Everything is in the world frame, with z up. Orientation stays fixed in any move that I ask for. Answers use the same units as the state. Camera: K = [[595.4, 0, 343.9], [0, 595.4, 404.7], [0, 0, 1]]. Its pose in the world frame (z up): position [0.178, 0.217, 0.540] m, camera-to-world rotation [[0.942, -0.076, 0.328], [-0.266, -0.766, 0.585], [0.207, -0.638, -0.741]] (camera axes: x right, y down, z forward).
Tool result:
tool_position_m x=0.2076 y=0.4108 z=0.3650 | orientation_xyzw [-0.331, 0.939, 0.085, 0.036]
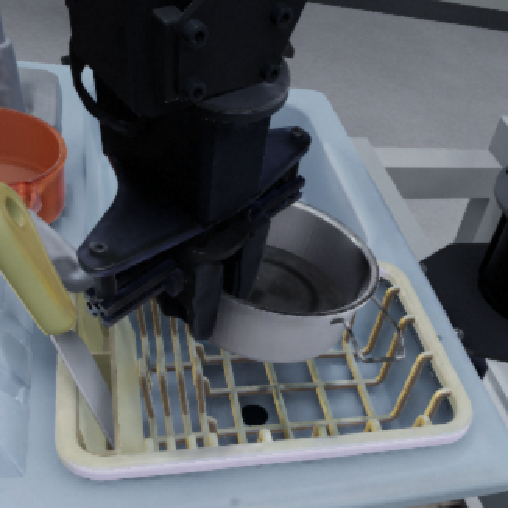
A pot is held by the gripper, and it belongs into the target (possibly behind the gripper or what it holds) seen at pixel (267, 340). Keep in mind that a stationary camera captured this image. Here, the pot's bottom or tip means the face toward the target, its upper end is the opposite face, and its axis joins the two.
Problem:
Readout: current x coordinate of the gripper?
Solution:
0.2076
